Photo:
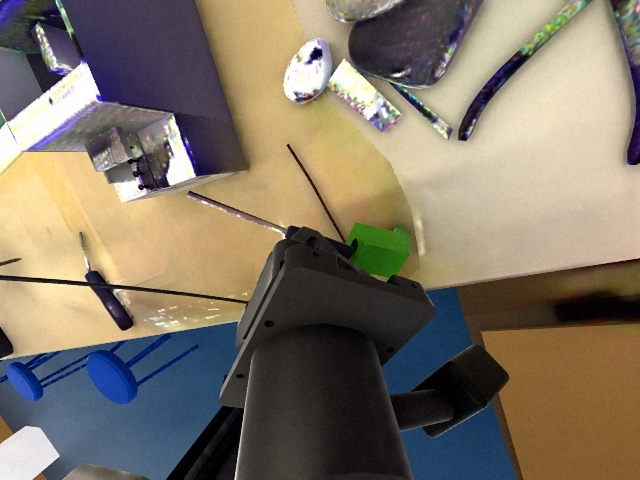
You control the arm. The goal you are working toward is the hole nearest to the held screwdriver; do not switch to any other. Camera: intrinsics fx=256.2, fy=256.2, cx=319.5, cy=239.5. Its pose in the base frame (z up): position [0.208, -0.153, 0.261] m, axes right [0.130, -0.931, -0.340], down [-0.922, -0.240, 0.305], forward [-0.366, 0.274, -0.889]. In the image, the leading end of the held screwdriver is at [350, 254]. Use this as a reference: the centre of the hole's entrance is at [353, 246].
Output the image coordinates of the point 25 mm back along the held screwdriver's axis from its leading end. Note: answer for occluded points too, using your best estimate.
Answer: [323, 244]

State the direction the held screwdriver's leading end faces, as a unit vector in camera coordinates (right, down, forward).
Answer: [0.91, 0.33, 0.27]

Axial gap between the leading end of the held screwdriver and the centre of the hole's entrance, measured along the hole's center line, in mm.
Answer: 1.6 mm

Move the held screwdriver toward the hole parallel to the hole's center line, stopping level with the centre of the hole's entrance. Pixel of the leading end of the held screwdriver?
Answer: [352, 254]

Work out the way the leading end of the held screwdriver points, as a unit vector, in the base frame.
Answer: [-0.28, -0.85, -0.45]

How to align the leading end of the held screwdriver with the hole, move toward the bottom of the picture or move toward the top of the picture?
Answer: Up

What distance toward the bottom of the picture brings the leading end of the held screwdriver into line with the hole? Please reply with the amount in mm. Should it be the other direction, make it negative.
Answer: -6.2

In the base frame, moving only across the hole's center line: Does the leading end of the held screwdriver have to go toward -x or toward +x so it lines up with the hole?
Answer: +x

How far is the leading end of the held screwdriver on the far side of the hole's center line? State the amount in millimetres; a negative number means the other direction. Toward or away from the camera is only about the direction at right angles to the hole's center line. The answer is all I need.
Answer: -0.5

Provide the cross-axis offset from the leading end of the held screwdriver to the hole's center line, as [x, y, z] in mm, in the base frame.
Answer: [5.6, 0.5, -2.8]

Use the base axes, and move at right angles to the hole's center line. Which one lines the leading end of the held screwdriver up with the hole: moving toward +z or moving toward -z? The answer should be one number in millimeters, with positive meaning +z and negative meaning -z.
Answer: -2.8

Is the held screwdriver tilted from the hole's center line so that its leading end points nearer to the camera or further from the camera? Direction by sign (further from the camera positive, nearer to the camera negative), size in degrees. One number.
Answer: +1

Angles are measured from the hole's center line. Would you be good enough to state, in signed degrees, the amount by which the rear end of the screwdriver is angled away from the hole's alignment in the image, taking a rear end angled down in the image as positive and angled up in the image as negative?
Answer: -7°

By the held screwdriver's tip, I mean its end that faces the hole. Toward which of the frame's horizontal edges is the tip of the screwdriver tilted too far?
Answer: Toward the bottom edge
